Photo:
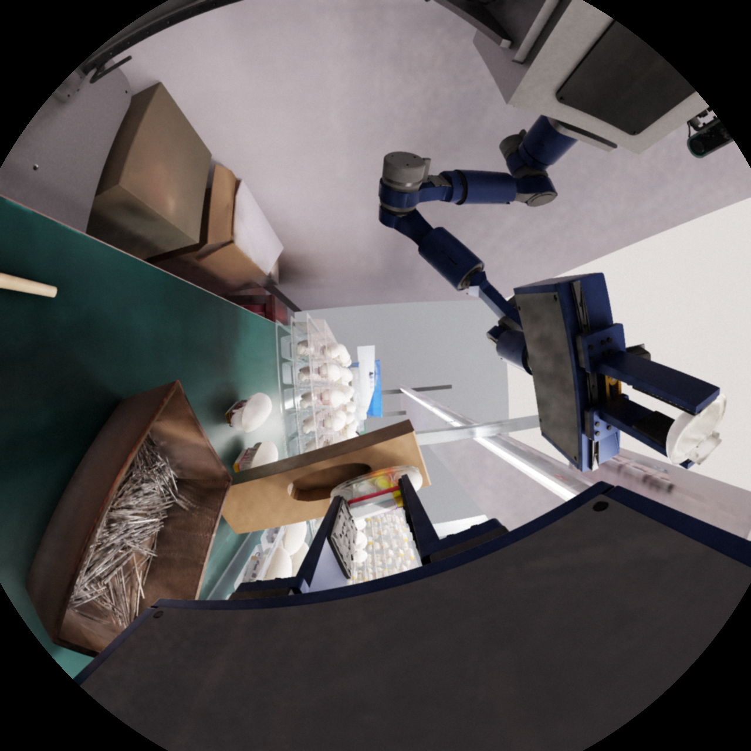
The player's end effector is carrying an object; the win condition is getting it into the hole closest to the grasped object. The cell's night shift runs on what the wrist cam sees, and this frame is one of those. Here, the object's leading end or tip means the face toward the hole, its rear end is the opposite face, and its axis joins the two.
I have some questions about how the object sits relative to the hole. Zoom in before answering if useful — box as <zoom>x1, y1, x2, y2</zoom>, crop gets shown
<zoom>250, 320, 530, 600</zoom>
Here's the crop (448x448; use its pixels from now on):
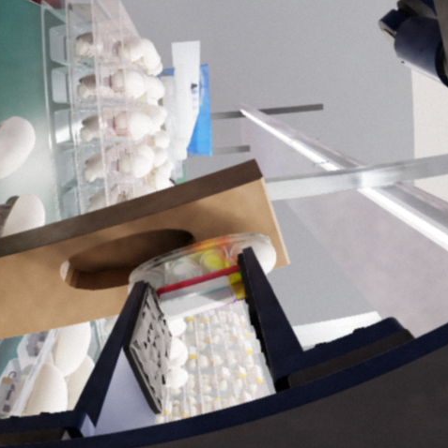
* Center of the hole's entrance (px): (126, 261)
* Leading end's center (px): (199, 264)
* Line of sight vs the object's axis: 37°
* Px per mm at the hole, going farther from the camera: 1.9
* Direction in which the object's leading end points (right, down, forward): [-0.07, -0.26, 0.96]
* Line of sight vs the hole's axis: 35°
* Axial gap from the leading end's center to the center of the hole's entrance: 11.8 mm
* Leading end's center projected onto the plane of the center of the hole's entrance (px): (198, 249)
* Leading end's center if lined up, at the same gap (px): (124, 277)
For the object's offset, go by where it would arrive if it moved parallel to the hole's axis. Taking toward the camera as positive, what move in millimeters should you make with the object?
-7.0 mm
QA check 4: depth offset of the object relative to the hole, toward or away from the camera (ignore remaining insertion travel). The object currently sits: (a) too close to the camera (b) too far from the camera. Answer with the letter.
a
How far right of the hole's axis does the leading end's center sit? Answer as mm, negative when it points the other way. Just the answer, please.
30.1
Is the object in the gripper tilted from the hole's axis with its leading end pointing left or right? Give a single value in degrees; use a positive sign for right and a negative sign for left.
0
